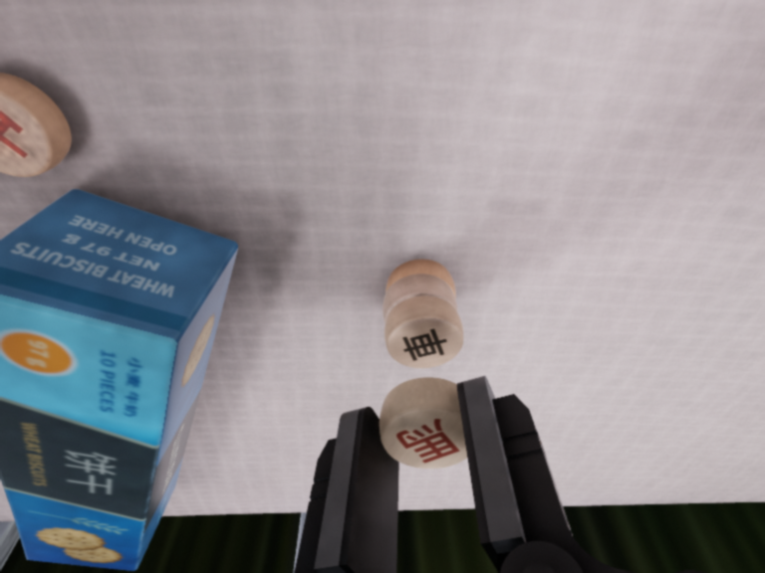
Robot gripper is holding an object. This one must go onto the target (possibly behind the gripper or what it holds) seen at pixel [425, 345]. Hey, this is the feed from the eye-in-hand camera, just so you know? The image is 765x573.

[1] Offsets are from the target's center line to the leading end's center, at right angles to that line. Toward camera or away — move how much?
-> 2.3 mm away from the camera.

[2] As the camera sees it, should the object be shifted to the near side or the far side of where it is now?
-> the far side

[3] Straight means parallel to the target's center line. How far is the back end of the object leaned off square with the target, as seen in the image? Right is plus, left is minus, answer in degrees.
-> -3°

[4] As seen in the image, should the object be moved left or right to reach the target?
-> Right

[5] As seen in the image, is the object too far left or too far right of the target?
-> Too far left

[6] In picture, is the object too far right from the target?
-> No

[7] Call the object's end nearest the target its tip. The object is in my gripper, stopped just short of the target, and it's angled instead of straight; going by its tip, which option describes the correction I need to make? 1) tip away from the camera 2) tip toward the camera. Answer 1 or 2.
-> 2

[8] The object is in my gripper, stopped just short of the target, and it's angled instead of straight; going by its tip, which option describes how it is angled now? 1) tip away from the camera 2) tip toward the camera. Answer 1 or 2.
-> 1

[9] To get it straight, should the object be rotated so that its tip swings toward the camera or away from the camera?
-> Toward the camera
